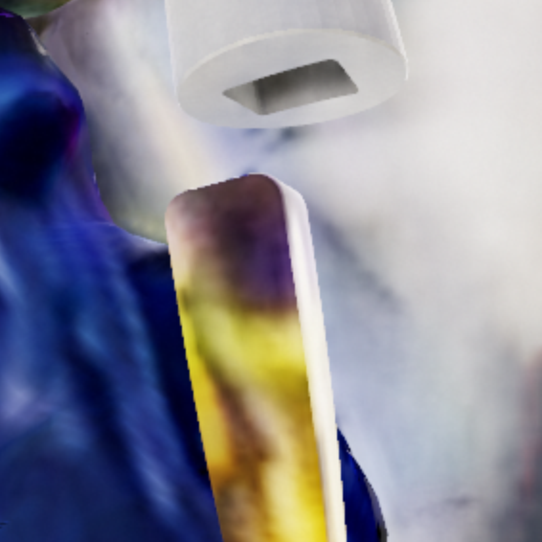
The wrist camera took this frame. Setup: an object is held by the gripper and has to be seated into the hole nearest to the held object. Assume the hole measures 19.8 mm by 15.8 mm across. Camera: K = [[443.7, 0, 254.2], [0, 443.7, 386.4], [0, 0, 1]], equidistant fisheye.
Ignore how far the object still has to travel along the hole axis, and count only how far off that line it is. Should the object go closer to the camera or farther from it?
Farther

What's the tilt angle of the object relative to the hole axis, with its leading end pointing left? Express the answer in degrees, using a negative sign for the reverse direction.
1.2

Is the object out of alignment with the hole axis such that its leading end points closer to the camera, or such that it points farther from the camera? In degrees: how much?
1.2° farther

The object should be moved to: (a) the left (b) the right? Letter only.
b

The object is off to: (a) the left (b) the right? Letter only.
a

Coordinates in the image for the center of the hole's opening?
(293, 90)

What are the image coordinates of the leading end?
(234, 188)

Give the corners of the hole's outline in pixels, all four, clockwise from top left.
(218, 92), (335, 57), (361, 92), (261, 116)

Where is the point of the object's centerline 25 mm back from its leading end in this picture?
(259, 352)

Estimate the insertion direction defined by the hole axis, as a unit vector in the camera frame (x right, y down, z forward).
[-0.13, -0.96, -0.23]

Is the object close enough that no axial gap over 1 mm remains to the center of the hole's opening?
No

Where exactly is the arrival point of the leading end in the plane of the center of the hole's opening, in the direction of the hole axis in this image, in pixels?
(219, 82)
